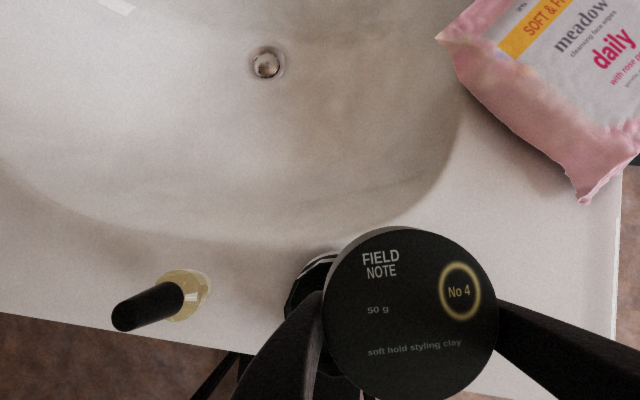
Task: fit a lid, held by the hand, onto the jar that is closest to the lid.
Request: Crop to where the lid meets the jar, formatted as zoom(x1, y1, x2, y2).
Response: zoom(190, 50, 540, 400)
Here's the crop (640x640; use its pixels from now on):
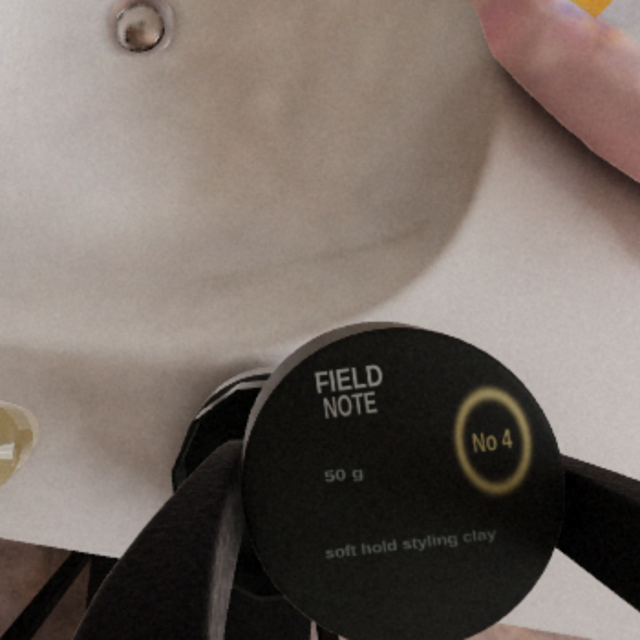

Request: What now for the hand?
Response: Tilt the lid's tail end 4 degrees nearer to the camera, pivoting on its leading end. Move the lid 31.7 mm to the left and 7.4 mm further from the camera. Then guide it straight on.
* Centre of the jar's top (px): (274,491)
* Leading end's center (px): (379,458)
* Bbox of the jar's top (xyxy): [171, 384, 381, 601]
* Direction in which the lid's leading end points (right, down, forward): [0.03, 0.01, 1.00]
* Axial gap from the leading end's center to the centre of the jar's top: 21.3 mm
